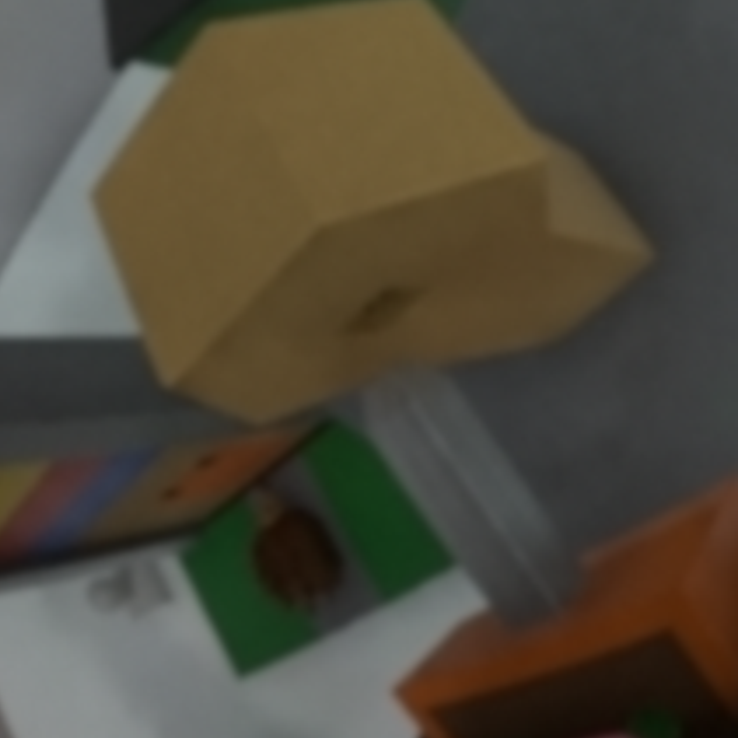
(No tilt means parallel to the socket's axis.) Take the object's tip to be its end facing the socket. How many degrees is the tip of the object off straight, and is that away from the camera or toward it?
11°, toward the camera
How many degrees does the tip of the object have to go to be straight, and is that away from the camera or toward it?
11°, away from the camera
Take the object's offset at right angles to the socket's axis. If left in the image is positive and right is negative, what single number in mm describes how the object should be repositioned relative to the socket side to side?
-3 mm
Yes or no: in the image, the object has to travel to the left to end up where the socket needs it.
No
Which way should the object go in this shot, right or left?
It should go right.
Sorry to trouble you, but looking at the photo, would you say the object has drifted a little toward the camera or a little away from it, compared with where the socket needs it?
toward
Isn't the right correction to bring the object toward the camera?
No
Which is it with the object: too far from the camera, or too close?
Too close to the camera, 6 mm.
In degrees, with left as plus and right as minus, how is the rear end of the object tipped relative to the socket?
-3°
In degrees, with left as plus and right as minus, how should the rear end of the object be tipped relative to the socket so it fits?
+3°
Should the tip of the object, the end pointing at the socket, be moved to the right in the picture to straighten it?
Yes
